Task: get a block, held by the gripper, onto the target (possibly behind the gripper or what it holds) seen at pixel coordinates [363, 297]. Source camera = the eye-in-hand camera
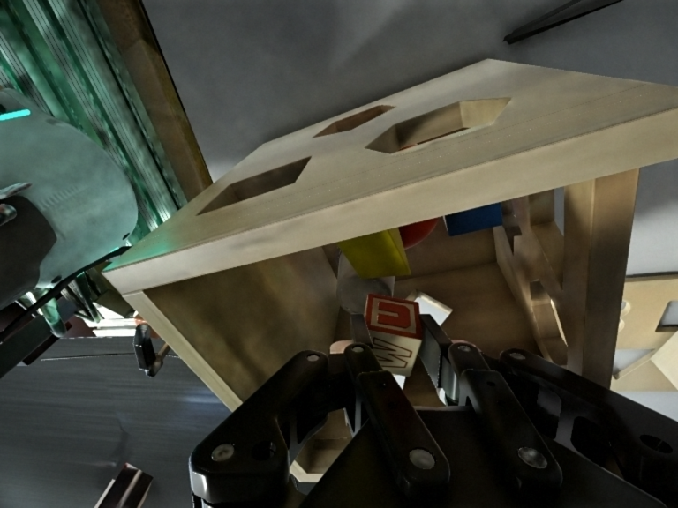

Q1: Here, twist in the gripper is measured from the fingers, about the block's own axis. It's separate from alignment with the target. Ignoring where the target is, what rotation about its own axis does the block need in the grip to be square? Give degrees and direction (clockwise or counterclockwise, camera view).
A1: 5° counterclockwise

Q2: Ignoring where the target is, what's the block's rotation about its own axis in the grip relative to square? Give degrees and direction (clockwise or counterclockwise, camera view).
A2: 5° clockwise

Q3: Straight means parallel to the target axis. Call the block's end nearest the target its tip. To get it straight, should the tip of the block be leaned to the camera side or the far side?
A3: Lean it 4° to the camera side.

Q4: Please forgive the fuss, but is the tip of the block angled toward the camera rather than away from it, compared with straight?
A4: No

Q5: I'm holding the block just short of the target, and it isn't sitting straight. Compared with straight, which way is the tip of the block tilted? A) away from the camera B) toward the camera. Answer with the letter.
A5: A

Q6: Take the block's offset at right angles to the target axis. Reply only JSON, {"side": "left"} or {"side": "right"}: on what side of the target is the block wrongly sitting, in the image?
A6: {"side": "right"}
